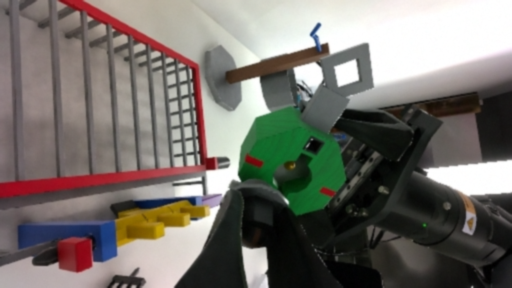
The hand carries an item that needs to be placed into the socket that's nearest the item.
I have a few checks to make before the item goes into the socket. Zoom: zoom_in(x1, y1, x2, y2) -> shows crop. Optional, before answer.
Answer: zoom_in(180, 118, 350, 288)
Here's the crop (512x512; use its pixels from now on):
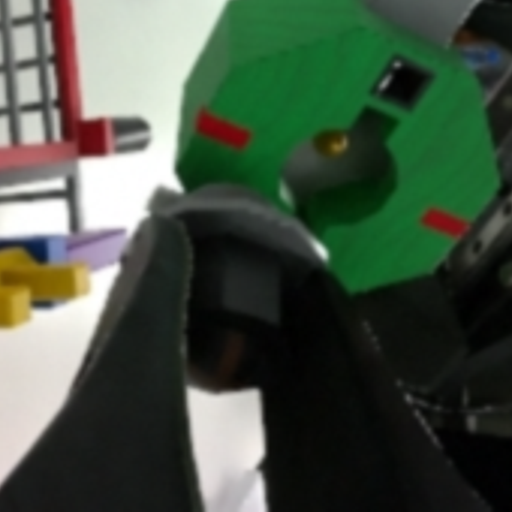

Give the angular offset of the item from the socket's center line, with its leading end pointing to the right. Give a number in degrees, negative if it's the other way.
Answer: 5

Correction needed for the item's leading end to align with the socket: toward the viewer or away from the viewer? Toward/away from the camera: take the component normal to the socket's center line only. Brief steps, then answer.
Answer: Leading end at [227, 217], socket at [339, 178]
Gap along the axis ≈ 5.7 mm
Pushed straight in, it lands at [227, 201]
Its miss has a component of 10.5 px away from the viewer
Scale that way ≈ 3.73 px/mm
Offset = 10.5 / 3.73 = 2.8 mm
Answer: Toward

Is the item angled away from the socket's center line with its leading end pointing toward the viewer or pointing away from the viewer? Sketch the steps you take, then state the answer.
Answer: If it were straight, the item would be seen about 38° from end-on
It's seen about 48° from end-on
Its rear end leans 48 - 38 = 10° away from the viewer, so its leading end points toward the viewer
Answer: Toward

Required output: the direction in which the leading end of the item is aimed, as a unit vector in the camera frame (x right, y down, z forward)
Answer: [0.05, -0.61, 0.79]
